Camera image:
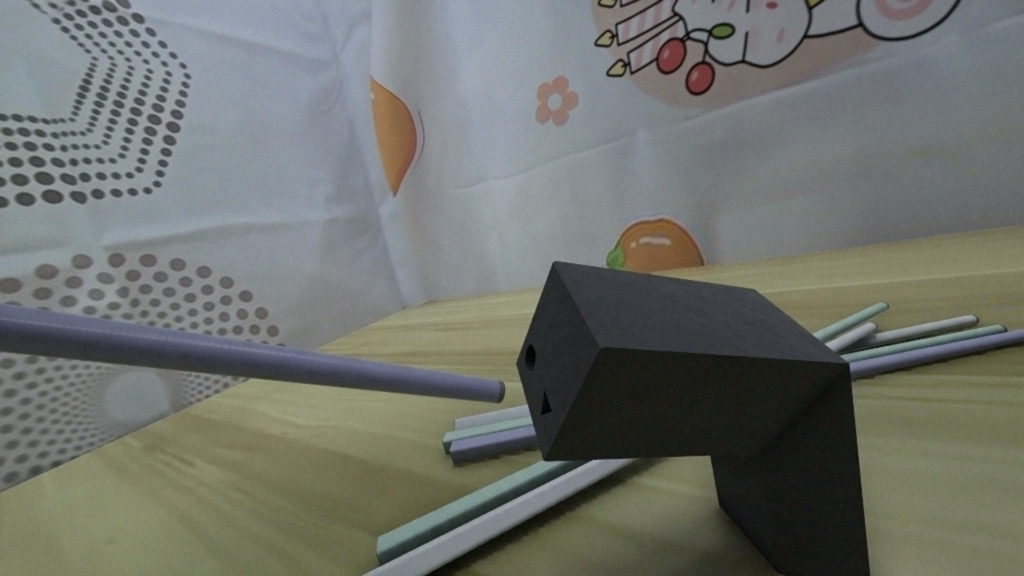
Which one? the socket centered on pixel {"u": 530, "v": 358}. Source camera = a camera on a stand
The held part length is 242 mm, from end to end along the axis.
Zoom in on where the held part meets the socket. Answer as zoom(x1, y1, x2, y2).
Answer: zoom(290, 220, 620, 550)
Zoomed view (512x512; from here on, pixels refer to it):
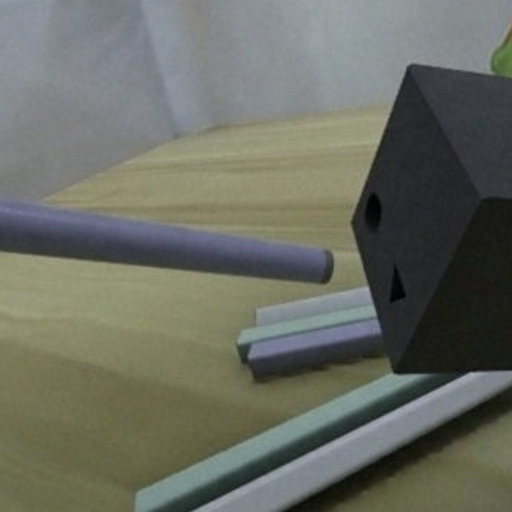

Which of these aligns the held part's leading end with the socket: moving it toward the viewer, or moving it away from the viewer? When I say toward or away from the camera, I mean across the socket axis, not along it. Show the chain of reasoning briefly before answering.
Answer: Leading end at [328, 267], socket at [372, 214]
Gap along the axis ≈ 8.8 mm
Pushed straight in, it lands at [397, 269]
Its miss has a component of 26.1 px toward the viewer
Scale that way ≈ 2.95 px/mm
Offset = 26.1 / 2.95 = 8.8 mm
Answer: away

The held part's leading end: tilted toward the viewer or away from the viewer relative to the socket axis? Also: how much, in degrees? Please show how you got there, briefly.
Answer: If it were straight, the held part would be seen about 73° from end-on
It's seen about 70° from end-on
Its rear end leans 73 - 70 = 3° toward the viewer, so its leading end points away from the viewer
Answer: away, 3°

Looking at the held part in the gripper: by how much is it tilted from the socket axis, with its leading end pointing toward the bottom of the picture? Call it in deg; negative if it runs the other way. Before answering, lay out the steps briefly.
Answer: Leading end at [328, 267]
30 mm back along its center line: [50, 231]
If it were straight, that would be at [46, 260]
The difference has a component of 30.3 px toward the top of the picture
At about 10.32 px/mm, that's 30.3 / 10.32 = 2.9 mm
Its rear end leans asin(2.9 / 30) = 6° that way, so its leading end points toward the bottom of the picture
Answer: 6

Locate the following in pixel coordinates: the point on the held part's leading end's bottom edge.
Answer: [326, 285]

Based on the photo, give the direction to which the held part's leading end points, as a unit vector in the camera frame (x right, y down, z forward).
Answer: [0.92, 0.21, 0.33]
